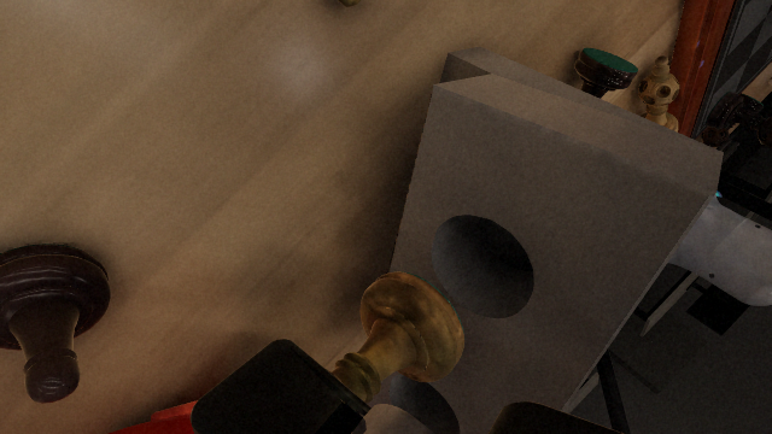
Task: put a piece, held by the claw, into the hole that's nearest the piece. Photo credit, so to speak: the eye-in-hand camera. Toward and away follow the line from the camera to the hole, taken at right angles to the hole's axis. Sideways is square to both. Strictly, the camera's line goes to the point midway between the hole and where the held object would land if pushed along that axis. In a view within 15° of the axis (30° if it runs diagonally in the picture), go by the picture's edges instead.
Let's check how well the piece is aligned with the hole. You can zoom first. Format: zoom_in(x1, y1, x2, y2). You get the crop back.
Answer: zoom_in(320, 170, 580, 430)
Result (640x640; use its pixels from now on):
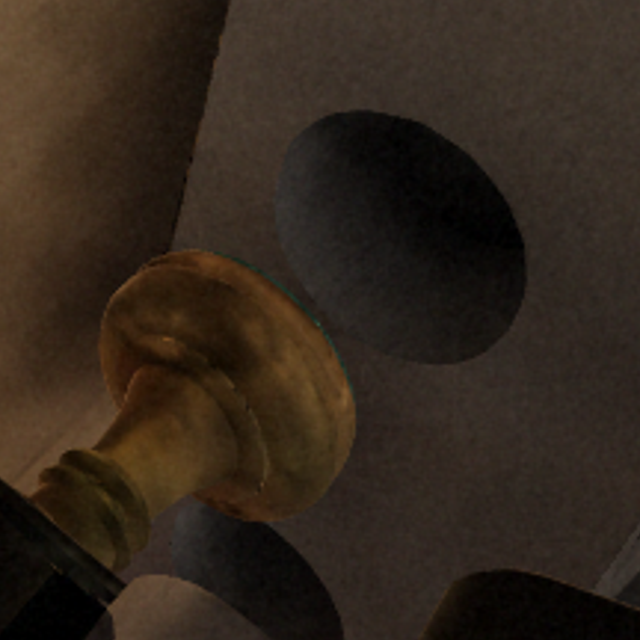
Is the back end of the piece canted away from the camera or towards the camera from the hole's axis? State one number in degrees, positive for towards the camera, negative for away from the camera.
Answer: -3
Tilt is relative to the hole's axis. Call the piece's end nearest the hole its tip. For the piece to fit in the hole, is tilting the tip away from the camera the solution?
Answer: Yes
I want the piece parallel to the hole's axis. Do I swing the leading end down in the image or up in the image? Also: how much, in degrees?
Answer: 2 deg down
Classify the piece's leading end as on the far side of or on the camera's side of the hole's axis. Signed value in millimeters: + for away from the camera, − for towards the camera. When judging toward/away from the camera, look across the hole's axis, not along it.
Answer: 12.4
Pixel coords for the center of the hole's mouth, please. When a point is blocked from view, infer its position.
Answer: (388, 240)
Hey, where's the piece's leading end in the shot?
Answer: (244, 362)
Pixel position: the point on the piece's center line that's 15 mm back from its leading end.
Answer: (166, 437)
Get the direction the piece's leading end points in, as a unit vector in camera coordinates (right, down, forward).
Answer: [0.62, -0.38, 0.69]
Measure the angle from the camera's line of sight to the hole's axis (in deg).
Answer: 38
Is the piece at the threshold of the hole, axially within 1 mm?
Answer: No
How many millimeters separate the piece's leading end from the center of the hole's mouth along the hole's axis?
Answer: 20.5 mm
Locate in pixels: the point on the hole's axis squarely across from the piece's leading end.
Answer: (303, 317)
